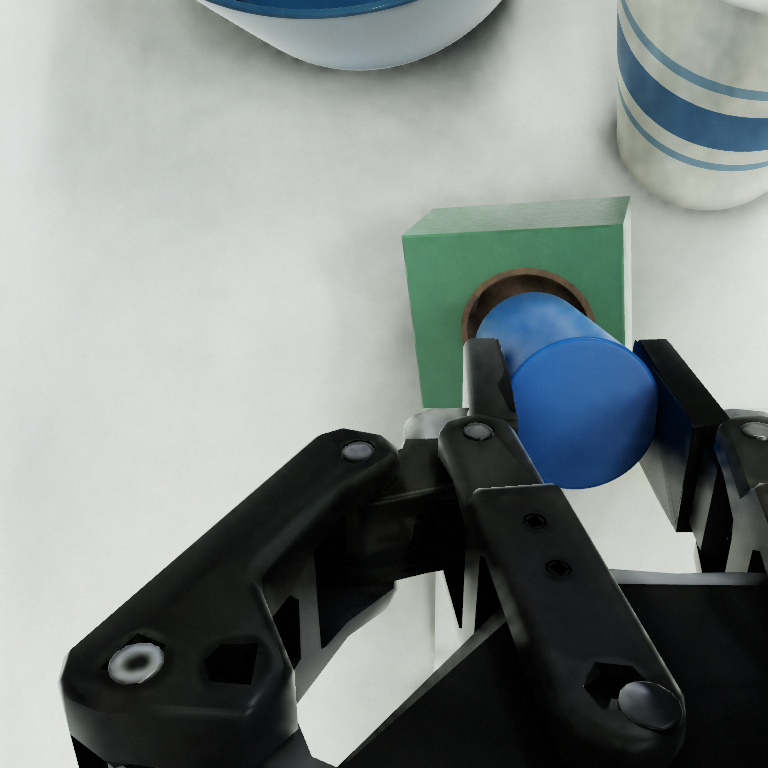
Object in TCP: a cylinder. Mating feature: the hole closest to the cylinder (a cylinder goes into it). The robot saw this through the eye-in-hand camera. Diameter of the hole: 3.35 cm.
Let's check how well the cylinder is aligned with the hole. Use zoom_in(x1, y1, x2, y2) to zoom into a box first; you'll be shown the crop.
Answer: zoom_in(240, 90, 630, 480)
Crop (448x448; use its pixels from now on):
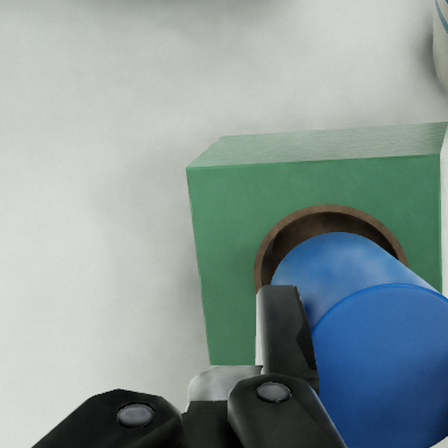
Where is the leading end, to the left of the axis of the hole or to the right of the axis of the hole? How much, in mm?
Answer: Right, 3 mm
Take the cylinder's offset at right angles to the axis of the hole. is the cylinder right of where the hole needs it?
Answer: yes
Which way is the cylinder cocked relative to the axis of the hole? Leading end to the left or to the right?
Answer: Left
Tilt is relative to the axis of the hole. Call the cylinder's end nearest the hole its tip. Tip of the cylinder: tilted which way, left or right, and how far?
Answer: 12° to the left
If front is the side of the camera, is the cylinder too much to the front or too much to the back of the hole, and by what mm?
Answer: Too much to the front, 2 mm.
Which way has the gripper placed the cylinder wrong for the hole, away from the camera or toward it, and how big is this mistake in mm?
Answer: Toward the camera, 2 mm.
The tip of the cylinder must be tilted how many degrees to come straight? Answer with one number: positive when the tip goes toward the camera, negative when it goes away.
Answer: +16°
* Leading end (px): (334, 297)
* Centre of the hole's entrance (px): (329, 279)
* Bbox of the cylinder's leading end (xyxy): [268, 231, 401, 361]
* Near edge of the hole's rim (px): (357, 216)
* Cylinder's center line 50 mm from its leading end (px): (379, 356)
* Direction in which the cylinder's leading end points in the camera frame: [0.02, -0.24, 0.97]
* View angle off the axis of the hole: 23 degrees
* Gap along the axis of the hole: 14 mm
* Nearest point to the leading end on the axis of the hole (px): (319, 302)
